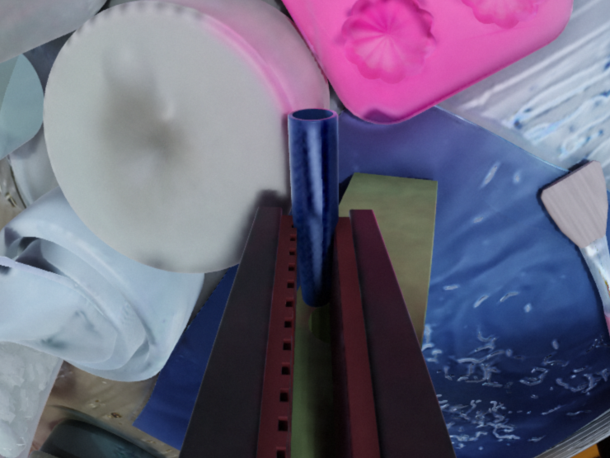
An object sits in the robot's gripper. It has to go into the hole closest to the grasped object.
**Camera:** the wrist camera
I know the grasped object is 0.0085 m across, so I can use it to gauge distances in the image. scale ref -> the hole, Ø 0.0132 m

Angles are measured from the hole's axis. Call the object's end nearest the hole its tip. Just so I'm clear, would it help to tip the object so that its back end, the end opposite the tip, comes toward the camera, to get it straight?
Yes
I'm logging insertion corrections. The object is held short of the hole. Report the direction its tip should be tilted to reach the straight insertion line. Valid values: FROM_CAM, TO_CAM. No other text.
FROM_CAM
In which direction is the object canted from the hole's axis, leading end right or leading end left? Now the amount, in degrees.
right, 1°
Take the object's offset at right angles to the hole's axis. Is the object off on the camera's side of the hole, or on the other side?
the other side
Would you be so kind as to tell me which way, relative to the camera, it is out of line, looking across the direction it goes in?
Away from the camera
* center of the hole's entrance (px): (339, 322)
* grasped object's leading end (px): (317, 301)
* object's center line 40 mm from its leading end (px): (312, 114)
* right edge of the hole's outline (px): (371, 321)
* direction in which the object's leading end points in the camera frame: [0.03, 0.94, 0.33]
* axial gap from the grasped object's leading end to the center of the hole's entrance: 4.5 mm
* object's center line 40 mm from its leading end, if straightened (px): (315, 118)
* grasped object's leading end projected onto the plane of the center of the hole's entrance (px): (317, 315)
